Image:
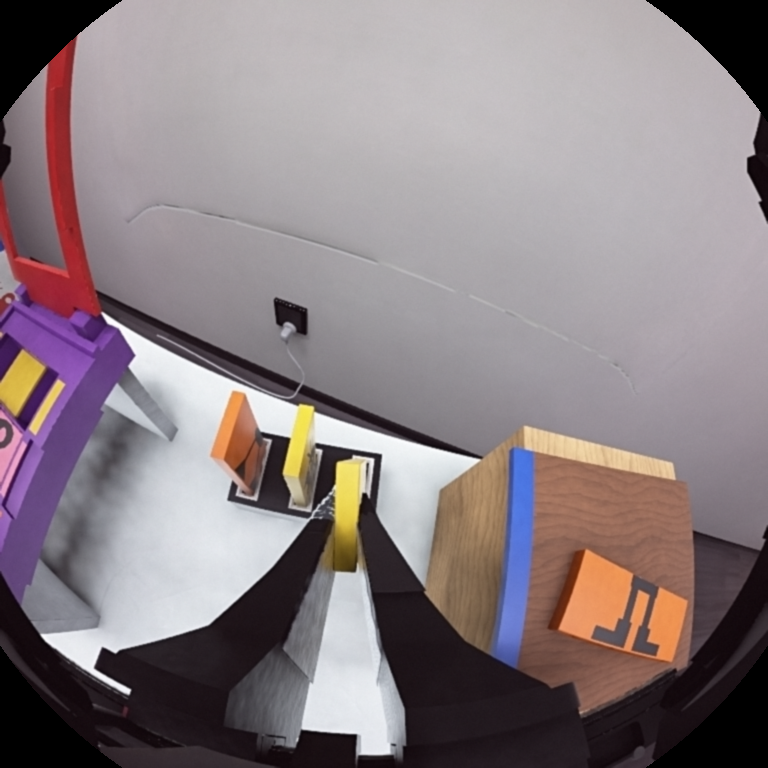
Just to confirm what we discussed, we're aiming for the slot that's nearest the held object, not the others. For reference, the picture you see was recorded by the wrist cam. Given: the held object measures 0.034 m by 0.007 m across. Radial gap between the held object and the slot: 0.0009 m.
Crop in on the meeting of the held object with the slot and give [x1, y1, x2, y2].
[250, 350, 500, 600]
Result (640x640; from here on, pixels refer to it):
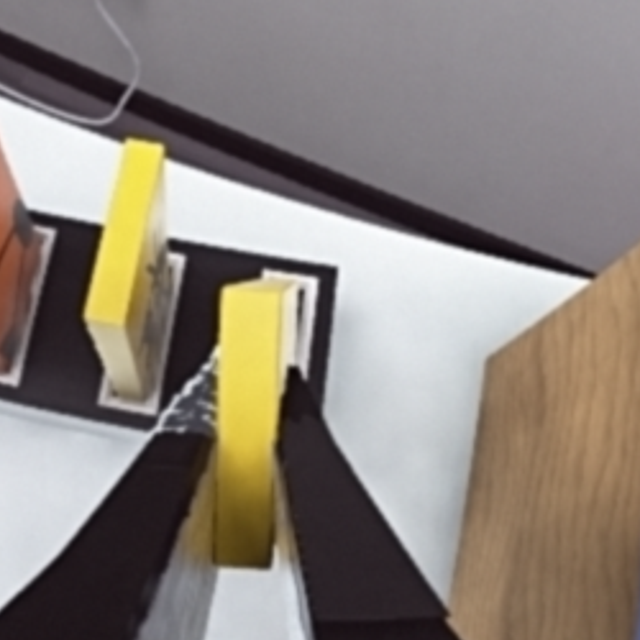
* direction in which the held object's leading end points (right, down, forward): [-0.03, 0.22, 0.98]
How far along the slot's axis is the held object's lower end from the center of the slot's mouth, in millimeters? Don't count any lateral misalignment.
Can't tell exactly from nearly end-on: roughly 4 to 26 mm. A side view would help.
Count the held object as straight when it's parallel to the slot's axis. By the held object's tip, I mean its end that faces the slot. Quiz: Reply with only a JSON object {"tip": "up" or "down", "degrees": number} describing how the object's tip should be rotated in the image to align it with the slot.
{"tip": "down", "degrees": 20}
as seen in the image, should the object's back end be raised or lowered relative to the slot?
it should be raised.
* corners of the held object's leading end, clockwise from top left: (267, 277), (298, 279), (292, 427), (261, 425)
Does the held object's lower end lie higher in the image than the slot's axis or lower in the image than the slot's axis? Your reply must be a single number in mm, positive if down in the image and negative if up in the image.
+4.0
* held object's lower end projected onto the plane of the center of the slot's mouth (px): (272, 367)
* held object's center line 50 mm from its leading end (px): (266, 383)
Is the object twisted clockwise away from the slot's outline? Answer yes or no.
No
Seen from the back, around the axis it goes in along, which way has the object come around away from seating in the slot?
Counterclockwise
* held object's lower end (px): (279, 353)
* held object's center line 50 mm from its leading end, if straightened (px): (311, 284)
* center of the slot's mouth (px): (280, 352)
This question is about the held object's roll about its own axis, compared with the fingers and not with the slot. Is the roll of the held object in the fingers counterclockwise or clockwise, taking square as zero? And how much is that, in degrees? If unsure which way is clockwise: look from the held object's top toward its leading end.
clockwise, 2 deg
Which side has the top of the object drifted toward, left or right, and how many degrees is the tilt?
Left, 8°
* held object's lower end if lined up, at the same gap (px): (287, 336)
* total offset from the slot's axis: 4.3 mm
